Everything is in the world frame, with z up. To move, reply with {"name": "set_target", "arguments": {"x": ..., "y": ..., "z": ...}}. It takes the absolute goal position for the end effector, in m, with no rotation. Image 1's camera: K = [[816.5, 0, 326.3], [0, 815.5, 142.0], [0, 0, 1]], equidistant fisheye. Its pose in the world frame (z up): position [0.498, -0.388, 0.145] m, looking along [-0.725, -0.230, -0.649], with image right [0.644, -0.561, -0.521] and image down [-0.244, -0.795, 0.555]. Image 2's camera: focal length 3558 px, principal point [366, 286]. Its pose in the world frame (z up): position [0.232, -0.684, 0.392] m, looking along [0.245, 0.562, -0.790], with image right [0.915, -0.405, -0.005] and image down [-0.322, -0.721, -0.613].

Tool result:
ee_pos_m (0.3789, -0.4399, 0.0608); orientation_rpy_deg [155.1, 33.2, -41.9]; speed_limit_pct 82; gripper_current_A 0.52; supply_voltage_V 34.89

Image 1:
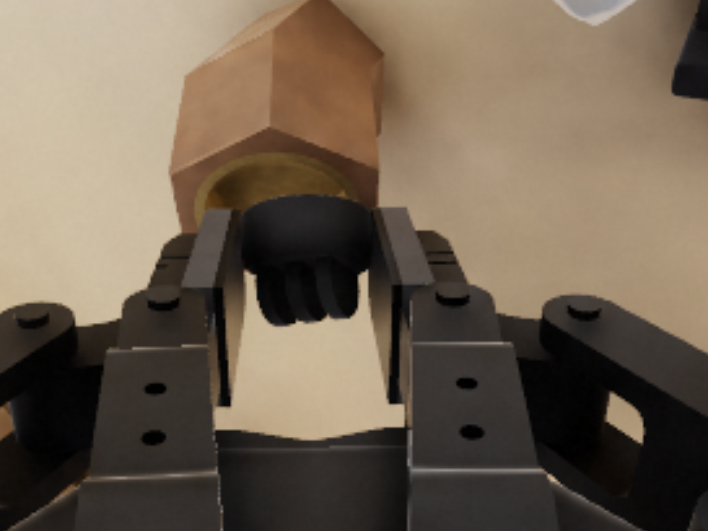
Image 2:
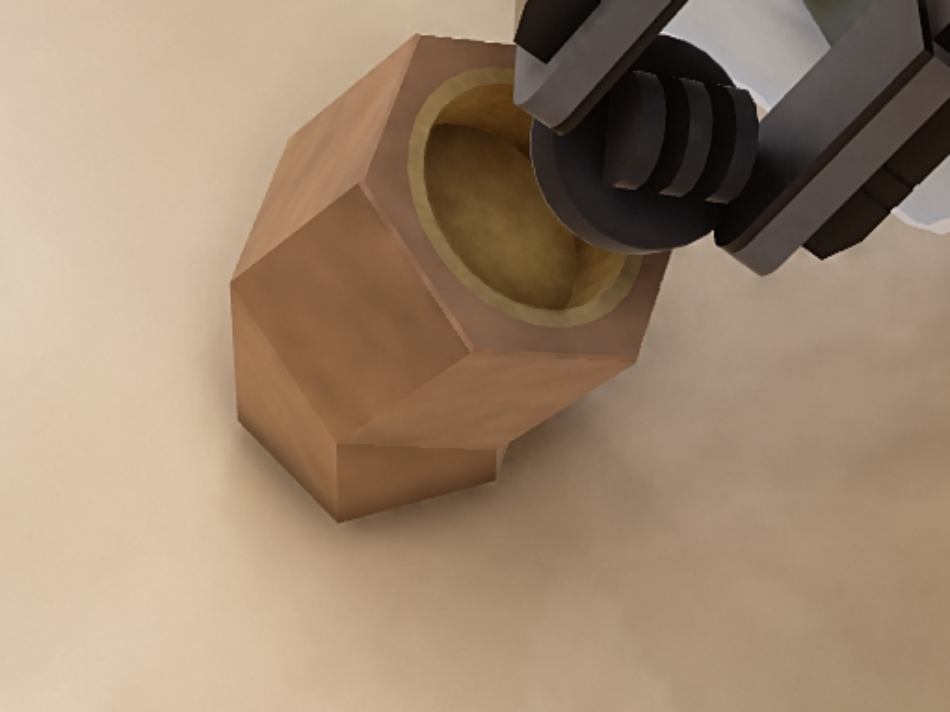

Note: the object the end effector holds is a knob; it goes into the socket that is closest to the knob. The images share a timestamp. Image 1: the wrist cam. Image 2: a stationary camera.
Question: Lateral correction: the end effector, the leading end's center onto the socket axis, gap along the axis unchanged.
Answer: {"name": "set_target", "arguments": {"x": 0.3696, "y": -0.4422, "z": 0.0642}}
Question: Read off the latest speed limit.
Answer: 82%
